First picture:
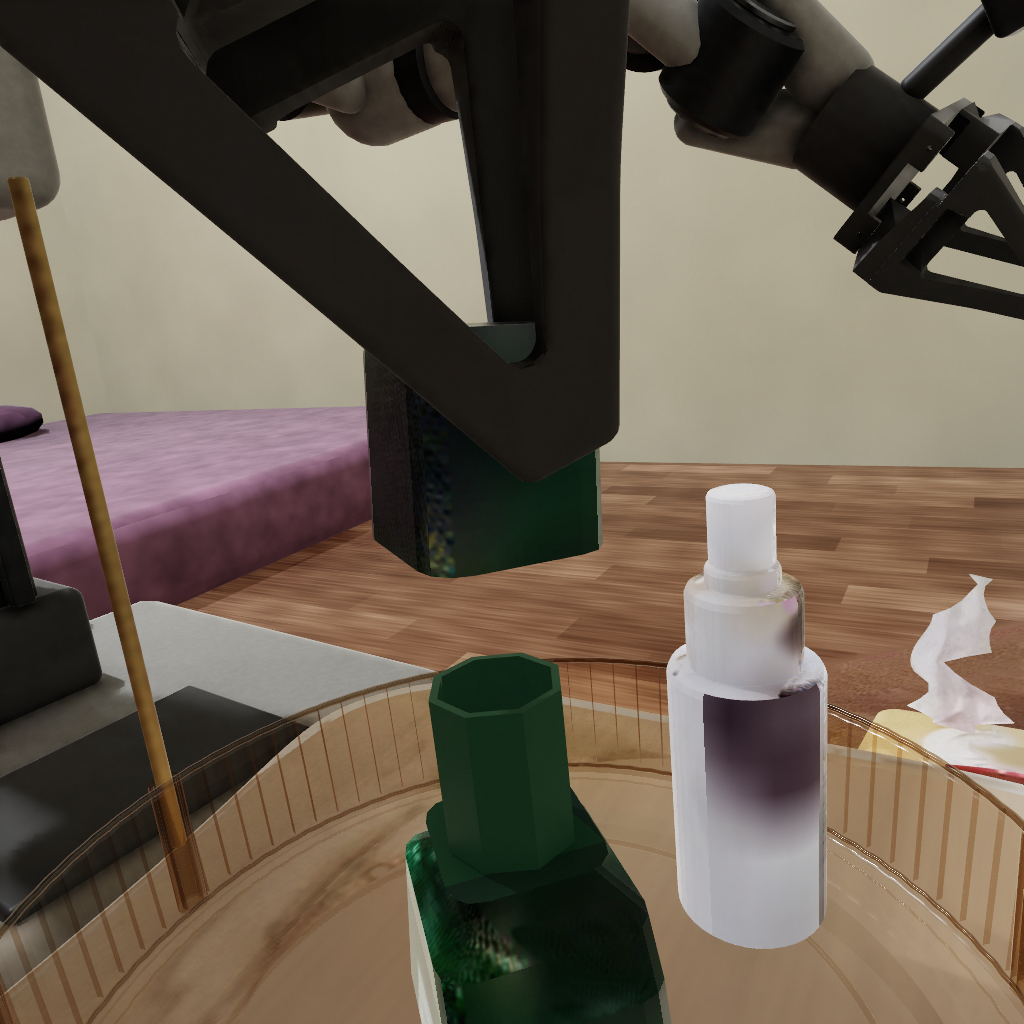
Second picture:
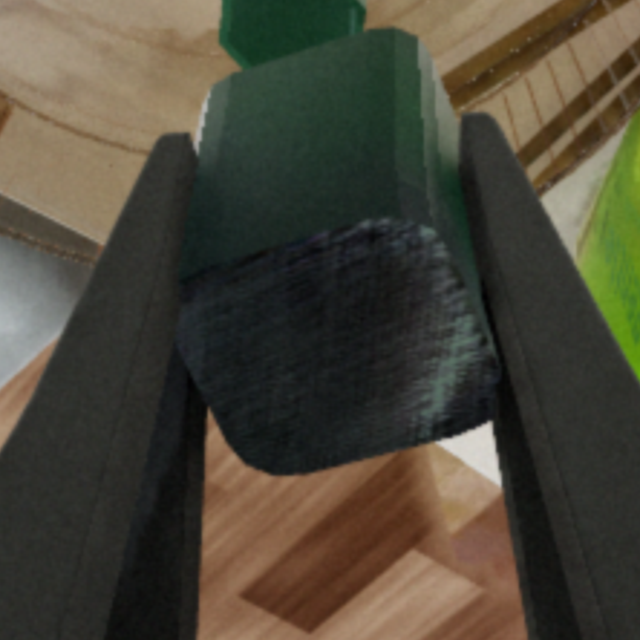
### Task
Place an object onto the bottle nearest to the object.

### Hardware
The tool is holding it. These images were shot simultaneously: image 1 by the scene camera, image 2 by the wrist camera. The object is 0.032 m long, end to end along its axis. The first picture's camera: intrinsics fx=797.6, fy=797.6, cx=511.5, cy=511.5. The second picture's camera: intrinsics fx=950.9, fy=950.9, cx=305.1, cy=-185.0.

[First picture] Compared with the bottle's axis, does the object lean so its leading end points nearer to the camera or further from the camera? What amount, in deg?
nearer, 1°
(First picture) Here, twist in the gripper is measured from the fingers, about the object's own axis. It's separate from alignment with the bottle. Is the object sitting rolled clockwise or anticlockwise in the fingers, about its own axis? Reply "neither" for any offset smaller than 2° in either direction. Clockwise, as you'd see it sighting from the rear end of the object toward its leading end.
anticlockwise
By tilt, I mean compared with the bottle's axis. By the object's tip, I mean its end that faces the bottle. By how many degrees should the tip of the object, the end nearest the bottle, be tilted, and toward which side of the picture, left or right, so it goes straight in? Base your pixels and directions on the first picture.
4° to the right
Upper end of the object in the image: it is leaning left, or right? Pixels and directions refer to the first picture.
right
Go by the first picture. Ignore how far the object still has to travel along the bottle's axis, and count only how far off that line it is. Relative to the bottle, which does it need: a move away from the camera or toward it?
away
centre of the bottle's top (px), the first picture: (495, 682)
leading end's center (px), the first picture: (483, 539)
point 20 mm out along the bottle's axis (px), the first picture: (482, 573)
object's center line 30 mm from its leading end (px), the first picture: (475, 339)
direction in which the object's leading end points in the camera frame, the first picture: [0.03, 0.97, 0.25]
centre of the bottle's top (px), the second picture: (291, 26)
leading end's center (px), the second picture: (340, 147)
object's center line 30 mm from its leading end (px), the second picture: (335, 335)
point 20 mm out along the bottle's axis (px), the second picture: (282, 107)
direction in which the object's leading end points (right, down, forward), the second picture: [0.05, -0.27, 0.96]
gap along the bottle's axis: 28.2 mm
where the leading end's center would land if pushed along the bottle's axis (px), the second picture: (343, 25)
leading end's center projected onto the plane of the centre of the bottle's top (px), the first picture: (502, 704)
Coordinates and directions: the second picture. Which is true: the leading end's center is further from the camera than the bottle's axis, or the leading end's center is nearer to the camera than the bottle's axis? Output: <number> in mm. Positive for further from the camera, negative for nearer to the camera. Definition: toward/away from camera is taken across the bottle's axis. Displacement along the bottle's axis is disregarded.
-0.8
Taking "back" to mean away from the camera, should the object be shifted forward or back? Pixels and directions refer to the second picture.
back
